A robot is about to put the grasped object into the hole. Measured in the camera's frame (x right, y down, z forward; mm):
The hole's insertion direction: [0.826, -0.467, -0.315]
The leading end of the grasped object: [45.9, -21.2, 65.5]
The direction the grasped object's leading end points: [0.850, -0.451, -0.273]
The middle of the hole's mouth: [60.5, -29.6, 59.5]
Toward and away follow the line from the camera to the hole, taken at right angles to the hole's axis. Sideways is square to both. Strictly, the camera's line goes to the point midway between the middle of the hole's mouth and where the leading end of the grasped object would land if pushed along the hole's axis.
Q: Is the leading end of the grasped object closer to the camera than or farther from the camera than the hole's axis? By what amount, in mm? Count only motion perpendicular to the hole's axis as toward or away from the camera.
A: Farther, 0.4 mm

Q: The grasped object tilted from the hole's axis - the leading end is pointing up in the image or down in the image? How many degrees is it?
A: Down, 1 degree

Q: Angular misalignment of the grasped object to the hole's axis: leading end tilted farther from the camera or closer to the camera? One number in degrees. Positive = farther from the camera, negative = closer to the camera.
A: 3
